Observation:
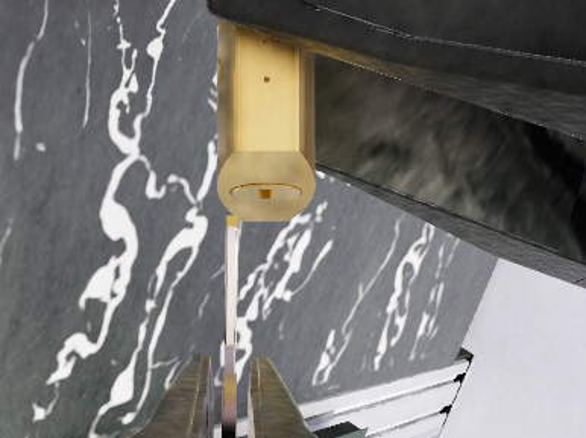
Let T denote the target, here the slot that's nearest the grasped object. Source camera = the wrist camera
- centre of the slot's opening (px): [265, 193]
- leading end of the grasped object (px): [232, 215]
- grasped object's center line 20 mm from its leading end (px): [230, 339]
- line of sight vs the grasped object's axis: 88°
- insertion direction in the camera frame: [0.01, -0.99, 0.13]
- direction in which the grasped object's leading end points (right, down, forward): [0.01, -1.00, -0.03]
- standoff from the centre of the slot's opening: 3.6 mm
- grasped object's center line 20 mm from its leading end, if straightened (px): [231, 339]
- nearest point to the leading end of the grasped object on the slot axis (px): [265, 216]
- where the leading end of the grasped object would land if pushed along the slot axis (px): [232, 193]
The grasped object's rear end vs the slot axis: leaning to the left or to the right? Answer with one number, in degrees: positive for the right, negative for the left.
-1
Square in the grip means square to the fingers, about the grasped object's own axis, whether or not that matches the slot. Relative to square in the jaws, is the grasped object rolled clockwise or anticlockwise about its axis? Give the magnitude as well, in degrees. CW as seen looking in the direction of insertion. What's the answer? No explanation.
1° anticlockwise
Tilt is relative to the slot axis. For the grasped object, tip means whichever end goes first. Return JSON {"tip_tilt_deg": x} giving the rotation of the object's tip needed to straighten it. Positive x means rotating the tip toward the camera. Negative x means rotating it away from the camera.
{"tip_tilt_deg": -9}
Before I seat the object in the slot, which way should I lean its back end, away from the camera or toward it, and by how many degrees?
Toward the camera, by 9 degrees.
